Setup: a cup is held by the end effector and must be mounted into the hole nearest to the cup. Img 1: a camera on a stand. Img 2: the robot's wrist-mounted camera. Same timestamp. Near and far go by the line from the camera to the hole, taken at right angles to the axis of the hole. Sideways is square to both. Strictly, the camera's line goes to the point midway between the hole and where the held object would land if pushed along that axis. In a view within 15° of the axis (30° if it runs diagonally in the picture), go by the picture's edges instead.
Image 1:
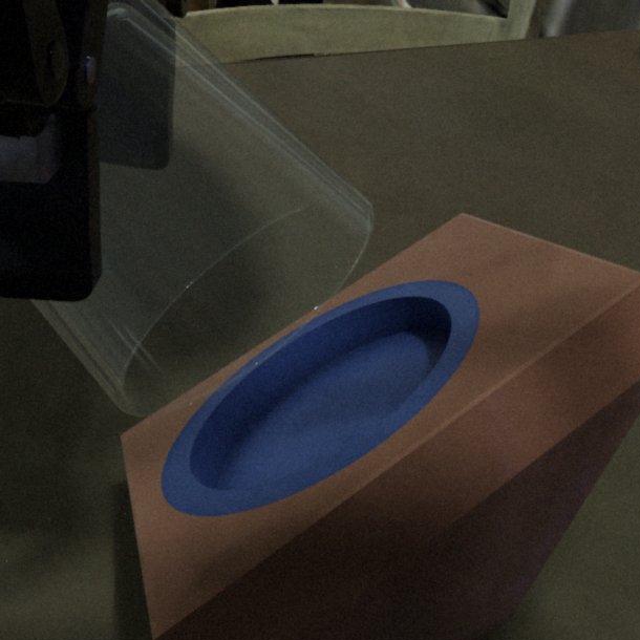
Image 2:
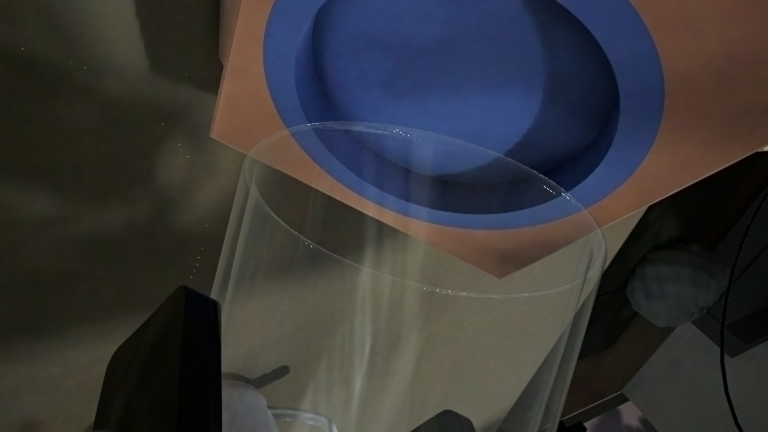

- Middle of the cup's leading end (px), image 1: (245, 297)
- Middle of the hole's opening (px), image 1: (320, 382)
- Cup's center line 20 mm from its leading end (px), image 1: (188, 235)
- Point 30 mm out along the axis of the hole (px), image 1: (256, 290)
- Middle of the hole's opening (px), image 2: (444, 119)
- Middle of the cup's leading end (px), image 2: (414, 230)
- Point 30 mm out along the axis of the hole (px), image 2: (415, 219)
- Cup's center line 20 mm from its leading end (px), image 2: (390, 319)
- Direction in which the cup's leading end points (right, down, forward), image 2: [0.26, -0.88, 0.40]
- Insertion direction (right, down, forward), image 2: [0.27, -0.80, 0.53]
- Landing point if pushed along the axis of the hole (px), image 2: (444, 129)
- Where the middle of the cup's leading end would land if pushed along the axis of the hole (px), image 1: (312, 391)
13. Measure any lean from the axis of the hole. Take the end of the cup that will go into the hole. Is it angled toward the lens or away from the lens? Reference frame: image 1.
Away from the lens
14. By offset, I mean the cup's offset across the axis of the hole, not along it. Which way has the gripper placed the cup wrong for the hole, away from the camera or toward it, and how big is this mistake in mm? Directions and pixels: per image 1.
Toward the camera, 1.8 mm.
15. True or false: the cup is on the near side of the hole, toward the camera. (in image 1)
True
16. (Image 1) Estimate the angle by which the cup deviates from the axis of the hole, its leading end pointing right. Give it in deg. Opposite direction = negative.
+7
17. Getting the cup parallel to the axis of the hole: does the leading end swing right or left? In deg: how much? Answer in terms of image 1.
7° left
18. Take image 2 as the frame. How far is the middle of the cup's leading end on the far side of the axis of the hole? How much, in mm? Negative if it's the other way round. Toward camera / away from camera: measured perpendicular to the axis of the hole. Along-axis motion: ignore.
+3.4
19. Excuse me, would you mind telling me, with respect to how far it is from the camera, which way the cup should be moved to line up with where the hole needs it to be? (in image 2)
Nearer the camera
